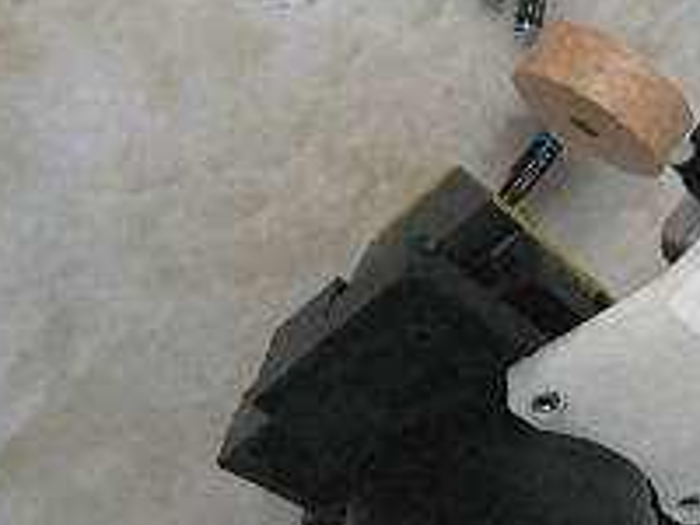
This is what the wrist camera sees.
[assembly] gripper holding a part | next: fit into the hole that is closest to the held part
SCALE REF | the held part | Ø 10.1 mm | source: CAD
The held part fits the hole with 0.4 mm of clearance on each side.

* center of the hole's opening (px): [583, 127]
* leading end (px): [552, 139]
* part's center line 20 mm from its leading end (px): [514, 188]
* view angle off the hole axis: 75.5 degrees
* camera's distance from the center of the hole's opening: 20.8 cm
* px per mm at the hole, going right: 3.2
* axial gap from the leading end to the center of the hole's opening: 7.1 mm
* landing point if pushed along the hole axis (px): [564, 121]
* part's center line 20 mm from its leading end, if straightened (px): [517, 189]
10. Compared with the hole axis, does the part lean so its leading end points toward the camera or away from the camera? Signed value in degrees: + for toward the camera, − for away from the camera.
-0.6
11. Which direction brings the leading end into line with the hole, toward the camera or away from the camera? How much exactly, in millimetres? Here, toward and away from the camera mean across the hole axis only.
Hard to tell from this view: probably between 11.0 mm toward and 7.0 mm away. I'd look again from closer, or from another side.
